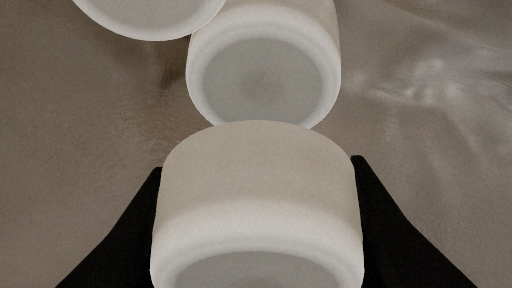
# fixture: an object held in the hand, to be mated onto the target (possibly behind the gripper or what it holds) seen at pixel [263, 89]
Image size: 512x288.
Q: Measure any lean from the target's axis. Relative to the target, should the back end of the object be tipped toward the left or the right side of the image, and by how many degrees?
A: Toward the left side, 2 degrees
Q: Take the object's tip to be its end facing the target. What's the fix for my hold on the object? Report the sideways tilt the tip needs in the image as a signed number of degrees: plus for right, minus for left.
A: 2°
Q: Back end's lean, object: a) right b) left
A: a
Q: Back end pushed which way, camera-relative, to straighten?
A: Toward the camera.
